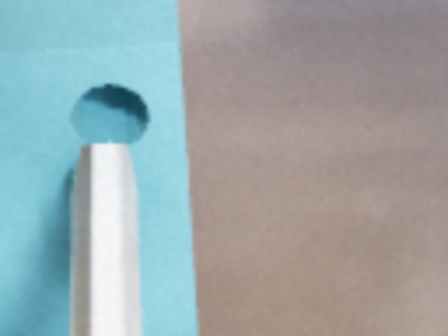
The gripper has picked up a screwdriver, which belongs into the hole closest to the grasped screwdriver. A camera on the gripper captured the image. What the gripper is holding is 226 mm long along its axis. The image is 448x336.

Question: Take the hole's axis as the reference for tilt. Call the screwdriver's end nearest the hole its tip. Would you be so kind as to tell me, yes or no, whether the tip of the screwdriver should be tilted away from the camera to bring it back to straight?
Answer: No
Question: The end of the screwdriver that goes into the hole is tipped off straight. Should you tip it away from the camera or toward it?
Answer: toward
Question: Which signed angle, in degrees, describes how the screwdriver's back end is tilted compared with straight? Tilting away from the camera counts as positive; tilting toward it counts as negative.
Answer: -2°
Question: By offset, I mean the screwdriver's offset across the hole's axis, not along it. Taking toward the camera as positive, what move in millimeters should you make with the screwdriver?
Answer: 4 mm
